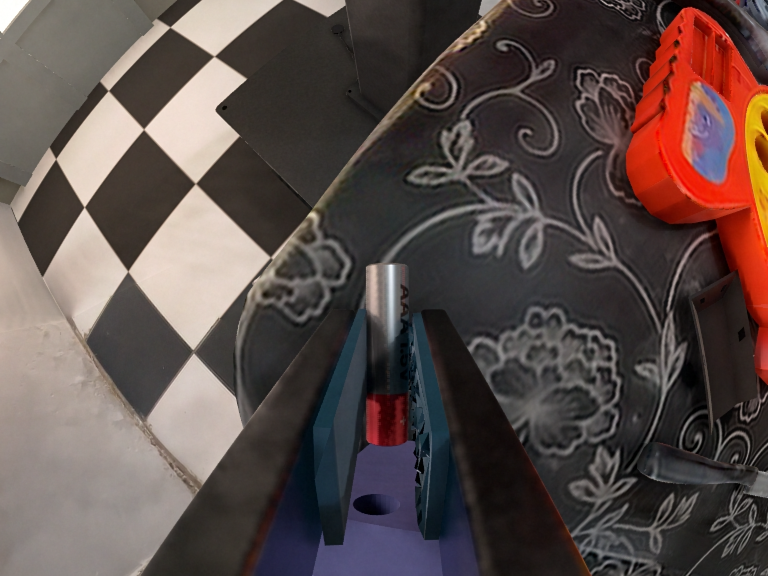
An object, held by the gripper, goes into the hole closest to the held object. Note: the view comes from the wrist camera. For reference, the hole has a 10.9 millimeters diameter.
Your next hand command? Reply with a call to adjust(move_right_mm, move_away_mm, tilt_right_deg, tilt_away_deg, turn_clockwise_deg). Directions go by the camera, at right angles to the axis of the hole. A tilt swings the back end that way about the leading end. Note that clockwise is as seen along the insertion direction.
adjust(-2.4, -9.0, 1, 0, 0)
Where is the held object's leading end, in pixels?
[387, 444]
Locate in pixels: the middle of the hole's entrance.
[376, 504]
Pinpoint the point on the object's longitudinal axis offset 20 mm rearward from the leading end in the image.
[387, 365]
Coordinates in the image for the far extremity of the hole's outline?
[376, 493]
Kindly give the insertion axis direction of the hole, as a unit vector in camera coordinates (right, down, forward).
[-0.01, 1.00, -0.08]
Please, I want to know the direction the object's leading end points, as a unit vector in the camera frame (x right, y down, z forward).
[0.00, 1.00, -0.07]
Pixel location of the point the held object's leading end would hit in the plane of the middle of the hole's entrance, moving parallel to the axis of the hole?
[386, 488]
